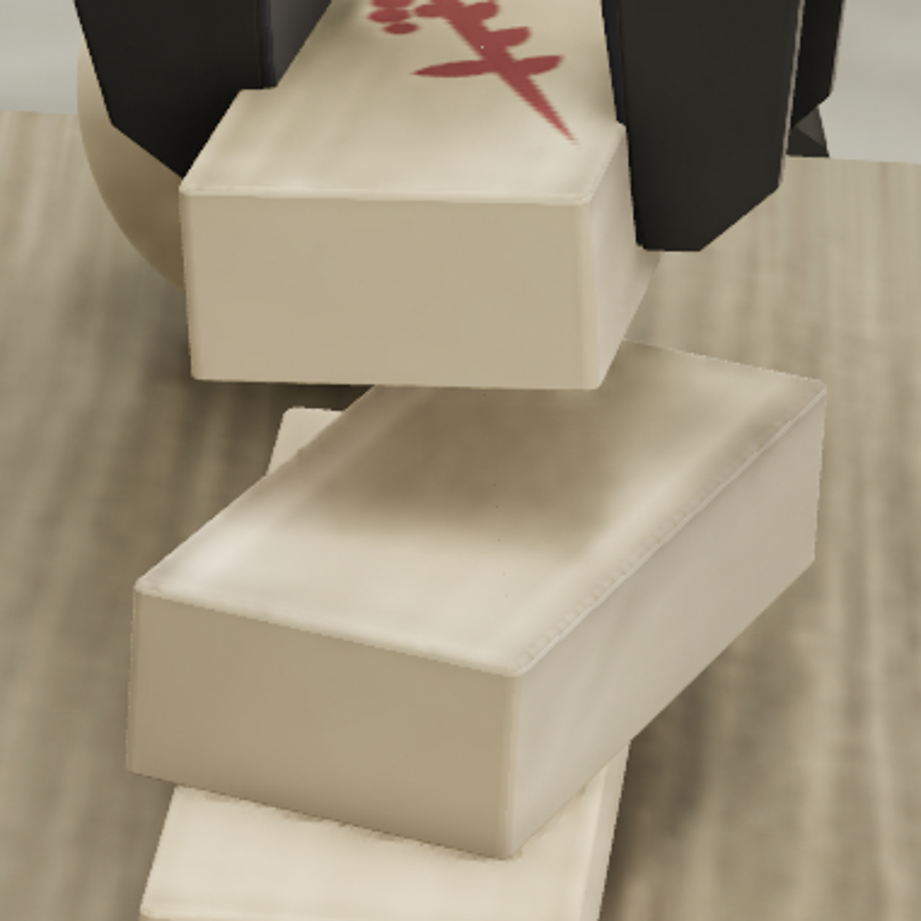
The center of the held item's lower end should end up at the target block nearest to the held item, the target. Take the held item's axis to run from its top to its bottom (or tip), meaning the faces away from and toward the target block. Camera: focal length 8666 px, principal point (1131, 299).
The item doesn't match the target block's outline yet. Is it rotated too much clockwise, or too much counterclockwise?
It's rotated too much counterclockwise.

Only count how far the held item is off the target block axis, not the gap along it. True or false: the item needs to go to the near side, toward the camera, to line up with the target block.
True

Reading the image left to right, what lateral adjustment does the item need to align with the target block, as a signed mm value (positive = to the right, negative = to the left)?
+2.0 mm

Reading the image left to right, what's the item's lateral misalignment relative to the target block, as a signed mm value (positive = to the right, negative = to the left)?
-2.0 mm

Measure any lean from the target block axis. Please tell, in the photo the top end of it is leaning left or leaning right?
left
